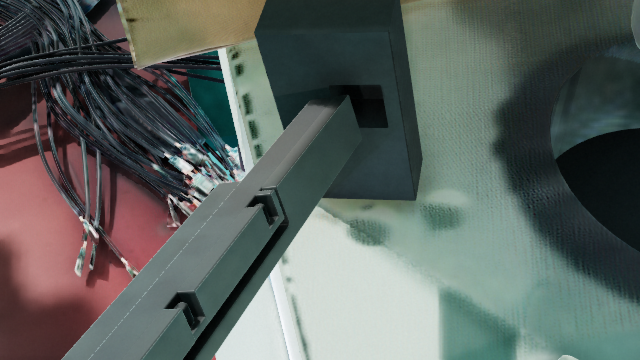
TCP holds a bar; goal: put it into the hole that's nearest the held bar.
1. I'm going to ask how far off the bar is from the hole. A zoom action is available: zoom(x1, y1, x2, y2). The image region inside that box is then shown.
zoom(180, 0, 510, 330)
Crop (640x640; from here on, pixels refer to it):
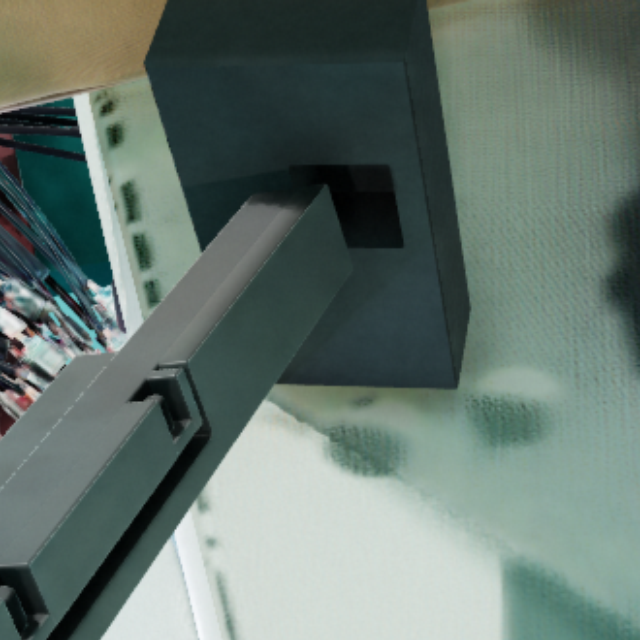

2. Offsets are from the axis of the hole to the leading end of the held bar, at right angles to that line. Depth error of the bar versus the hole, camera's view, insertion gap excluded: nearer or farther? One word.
nearer

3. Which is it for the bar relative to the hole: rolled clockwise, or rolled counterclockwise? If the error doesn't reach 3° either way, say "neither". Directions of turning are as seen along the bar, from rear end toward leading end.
Counterclockwise

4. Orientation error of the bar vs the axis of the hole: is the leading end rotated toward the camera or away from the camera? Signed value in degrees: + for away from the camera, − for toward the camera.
15

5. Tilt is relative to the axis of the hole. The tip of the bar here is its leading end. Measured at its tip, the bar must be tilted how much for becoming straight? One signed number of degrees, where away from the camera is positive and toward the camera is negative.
-15°

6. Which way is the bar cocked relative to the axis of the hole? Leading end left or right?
Right

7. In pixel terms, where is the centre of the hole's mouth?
[347, 207]

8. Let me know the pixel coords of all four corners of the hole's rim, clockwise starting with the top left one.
[287, 165], [389, 164], [404, 248], [307, 247]

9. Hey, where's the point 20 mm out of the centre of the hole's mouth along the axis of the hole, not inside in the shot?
[322, 310]

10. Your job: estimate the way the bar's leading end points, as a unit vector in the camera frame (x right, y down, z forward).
[0.35, -0.49, 0.80]

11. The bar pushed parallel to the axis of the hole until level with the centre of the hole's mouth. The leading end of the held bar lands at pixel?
[315, 186]
